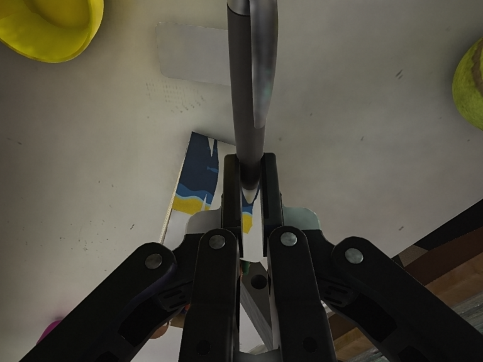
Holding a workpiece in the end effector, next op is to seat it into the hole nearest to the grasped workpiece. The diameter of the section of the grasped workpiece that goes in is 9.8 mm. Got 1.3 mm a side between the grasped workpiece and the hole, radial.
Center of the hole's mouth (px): [258, 281]
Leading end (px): [249, 201]
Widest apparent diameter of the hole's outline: 17 px
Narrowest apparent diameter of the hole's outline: 15 px
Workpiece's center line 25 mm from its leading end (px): [249, 181]
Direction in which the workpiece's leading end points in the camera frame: [0.03, 0.43, 0.90]
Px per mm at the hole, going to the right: 1.3
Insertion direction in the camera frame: [0.02, 0.76, 0.65]
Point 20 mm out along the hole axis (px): [259, 266]
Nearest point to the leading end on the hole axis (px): [262, 196]
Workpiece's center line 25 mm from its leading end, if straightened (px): [249, 165]
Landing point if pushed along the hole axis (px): [249, 285]

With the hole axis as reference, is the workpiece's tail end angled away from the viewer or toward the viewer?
Toward

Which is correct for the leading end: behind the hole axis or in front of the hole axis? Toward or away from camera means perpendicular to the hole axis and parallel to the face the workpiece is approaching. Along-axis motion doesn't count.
In front
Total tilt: 23.5°
